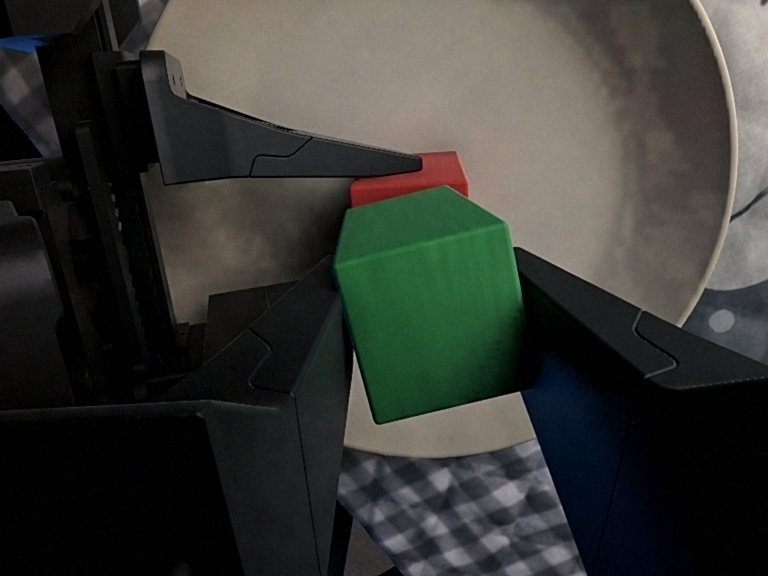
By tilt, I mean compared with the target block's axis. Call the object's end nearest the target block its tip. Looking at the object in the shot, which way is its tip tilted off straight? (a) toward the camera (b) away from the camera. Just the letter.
b

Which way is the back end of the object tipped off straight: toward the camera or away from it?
The back end is tipped toward the camera.

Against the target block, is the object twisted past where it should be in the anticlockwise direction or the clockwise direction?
anticlockwise

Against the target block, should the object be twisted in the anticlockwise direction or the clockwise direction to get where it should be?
clockwise

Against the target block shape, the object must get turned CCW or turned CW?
CW

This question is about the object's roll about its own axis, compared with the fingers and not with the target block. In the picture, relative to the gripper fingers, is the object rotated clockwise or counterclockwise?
It's rotated counterclockwise.

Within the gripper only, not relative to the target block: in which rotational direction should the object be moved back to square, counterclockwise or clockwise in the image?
Clockwise

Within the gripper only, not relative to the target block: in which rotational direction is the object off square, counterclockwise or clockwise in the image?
Counterclockwise

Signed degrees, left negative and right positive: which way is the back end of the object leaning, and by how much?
+6°

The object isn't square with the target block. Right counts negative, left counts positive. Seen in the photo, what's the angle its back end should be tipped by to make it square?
6°

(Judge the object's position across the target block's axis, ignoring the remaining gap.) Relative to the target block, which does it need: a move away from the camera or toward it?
toward
